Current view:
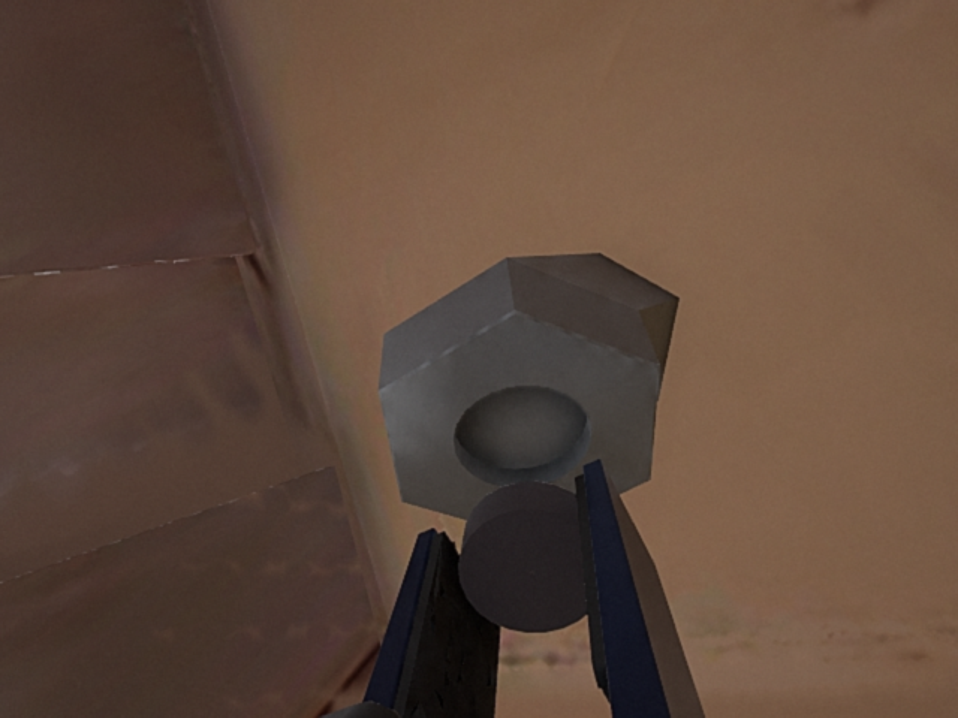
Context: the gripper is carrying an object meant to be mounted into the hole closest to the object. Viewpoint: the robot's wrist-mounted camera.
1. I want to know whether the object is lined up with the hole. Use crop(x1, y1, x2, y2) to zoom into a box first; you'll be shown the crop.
crop(370, 290, 720, 640)
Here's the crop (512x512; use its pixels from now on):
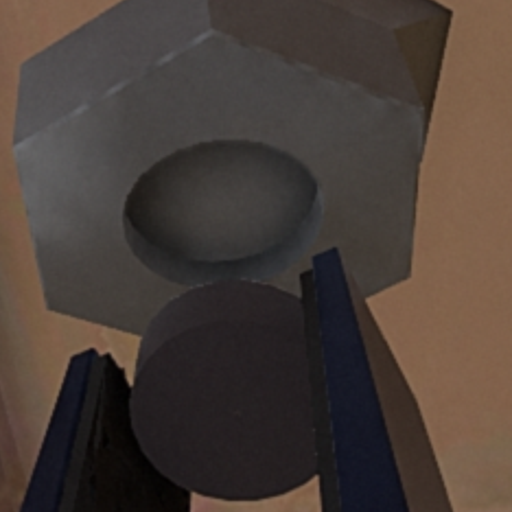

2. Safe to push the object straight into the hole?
No. Tilt the object's rear end 5 degrees to the right and 17 degrees further from the camera, pivoting on its leading end. Then slide it straight in.

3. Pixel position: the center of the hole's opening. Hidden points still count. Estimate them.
[223, 218]

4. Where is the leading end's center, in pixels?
[238, 366]

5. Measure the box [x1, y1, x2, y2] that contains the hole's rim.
[121, 139, 324, 289]

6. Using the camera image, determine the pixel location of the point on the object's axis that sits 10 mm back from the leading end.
[237, 411]

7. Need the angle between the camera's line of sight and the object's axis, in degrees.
35

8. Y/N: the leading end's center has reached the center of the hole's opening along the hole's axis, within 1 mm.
No

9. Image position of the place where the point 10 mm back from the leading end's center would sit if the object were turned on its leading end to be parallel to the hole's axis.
[245, 427]

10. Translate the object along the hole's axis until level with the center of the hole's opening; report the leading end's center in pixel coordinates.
[219, 218]
